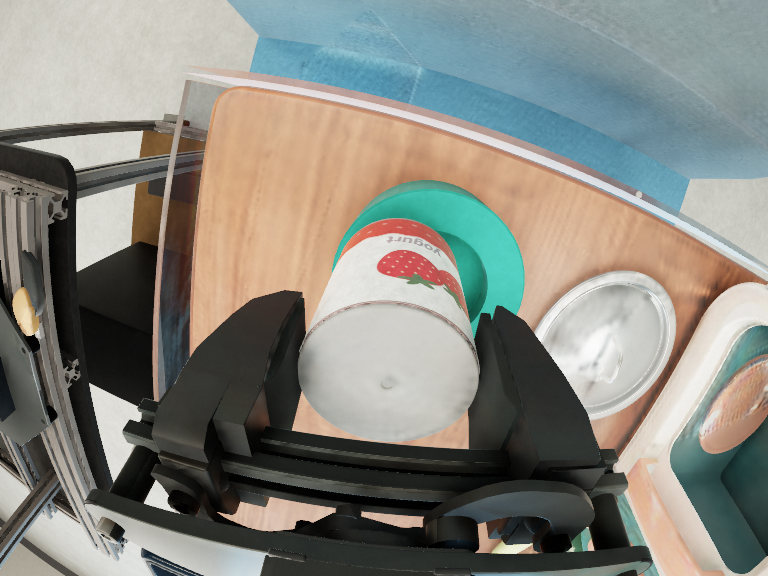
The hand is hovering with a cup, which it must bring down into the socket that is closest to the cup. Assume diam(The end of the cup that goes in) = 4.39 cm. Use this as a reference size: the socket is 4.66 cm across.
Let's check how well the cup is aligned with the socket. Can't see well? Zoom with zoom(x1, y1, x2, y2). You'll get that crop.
zoom(250, 150, 530, 430)
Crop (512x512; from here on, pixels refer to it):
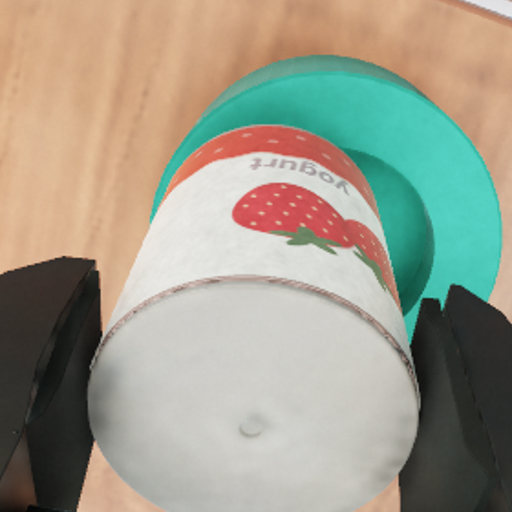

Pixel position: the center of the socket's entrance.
x=327, y=253

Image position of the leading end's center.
x=269, y=225

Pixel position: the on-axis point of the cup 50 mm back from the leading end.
x=255, y=381

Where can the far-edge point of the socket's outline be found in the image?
x=325, y=348

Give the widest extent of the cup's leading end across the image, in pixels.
213 px

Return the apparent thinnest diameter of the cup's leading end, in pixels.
191 px

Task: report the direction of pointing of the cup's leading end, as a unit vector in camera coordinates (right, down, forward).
[0.07, -0.47, 0.88]

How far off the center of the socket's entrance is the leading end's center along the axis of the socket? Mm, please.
5.7 mm

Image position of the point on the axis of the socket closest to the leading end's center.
x=328, y=263

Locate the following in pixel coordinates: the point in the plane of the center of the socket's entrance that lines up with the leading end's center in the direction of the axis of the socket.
x=271, y=216

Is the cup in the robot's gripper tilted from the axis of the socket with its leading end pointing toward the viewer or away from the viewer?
toward

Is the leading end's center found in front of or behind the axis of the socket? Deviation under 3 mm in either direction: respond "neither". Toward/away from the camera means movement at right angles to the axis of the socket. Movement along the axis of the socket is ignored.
in front

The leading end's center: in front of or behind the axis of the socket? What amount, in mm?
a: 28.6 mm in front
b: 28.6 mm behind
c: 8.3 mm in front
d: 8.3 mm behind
c

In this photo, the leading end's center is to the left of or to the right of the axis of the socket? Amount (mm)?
left, 11.9 mm

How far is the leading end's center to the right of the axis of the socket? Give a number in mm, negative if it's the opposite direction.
-11.9

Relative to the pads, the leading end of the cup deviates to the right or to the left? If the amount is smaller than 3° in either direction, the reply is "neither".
neither
